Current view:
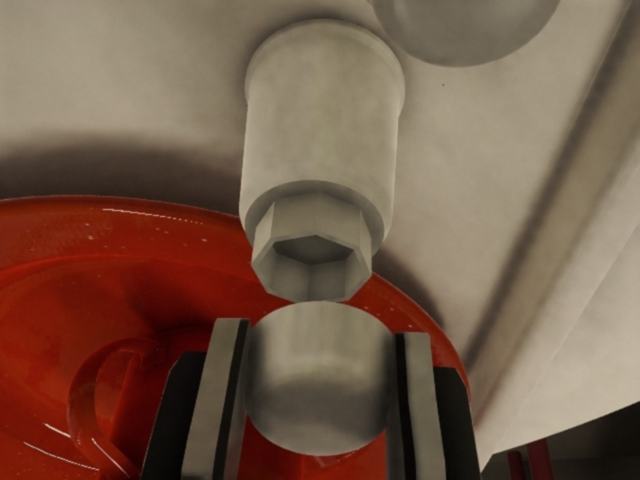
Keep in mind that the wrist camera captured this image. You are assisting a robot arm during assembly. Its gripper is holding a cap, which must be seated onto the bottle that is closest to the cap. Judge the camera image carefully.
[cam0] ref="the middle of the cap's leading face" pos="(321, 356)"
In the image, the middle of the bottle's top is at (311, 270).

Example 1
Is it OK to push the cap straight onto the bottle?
No. Swing the cap's rear end 8.6 degrees away from the camera, pivoting on its leading end. Shift the cap 3.4 mm left and 6.3 mm toward the camera. Then slide it straight on.

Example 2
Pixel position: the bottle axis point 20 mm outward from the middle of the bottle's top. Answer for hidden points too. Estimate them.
(305, 347)

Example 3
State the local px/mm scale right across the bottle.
4.6

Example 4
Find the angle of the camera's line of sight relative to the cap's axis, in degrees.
48.8

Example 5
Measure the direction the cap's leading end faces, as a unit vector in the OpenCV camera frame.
[0.04, -0.63, 0.77]

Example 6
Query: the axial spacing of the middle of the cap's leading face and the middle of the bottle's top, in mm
17.8

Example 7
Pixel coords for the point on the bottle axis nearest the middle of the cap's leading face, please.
(306, 338)

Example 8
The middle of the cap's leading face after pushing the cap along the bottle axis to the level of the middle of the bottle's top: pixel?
(325, 289)
